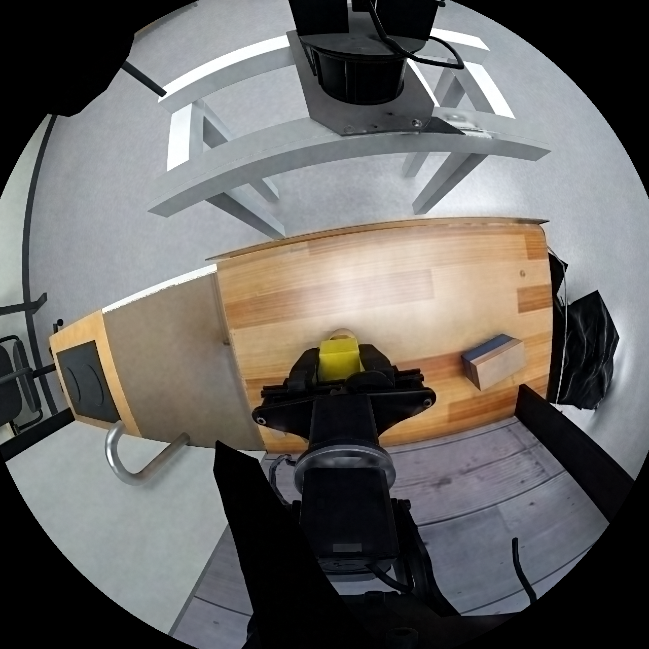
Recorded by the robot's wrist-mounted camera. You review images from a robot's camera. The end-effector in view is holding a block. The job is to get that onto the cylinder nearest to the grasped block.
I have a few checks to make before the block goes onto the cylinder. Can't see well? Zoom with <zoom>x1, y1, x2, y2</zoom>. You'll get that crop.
<zoom>280, 310, 380, 410</zoom>
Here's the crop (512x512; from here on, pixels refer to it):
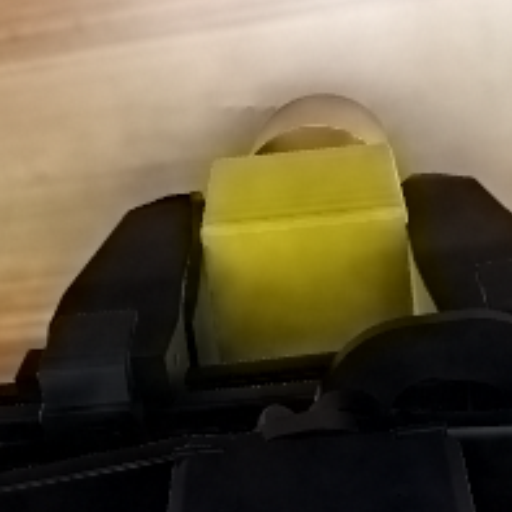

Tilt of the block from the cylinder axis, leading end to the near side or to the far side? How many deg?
5° to the near side

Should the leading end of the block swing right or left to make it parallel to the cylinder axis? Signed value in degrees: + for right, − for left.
5

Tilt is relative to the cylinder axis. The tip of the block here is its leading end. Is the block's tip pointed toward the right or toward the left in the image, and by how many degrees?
Toward the left, 5°

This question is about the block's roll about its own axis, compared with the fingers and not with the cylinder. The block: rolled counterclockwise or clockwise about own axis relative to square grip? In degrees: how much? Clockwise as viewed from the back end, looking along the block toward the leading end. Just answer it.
1° clockwise

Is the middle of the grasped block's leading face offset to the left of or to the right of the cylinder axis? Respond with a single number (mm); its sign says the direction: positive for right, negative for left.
-0.2

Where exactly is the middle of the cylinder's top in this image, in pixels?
(316, 204)

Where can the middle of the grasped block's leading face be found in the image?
(309, 235)

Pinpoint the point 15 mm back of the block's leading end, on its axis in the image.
(311, 275)

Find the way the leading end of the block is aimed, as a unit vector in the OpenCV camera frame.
[0.04, -0.26, 0.96]

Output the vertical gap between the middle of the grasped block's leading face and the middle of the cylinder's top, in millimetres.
18.3

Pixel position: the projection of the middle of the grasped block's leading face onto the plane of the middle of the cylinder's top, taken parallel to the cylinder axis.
(315, 204)

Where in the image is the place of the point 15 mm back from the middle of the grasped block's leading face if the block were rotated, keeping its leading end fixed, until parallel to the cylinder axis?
(304, 266)
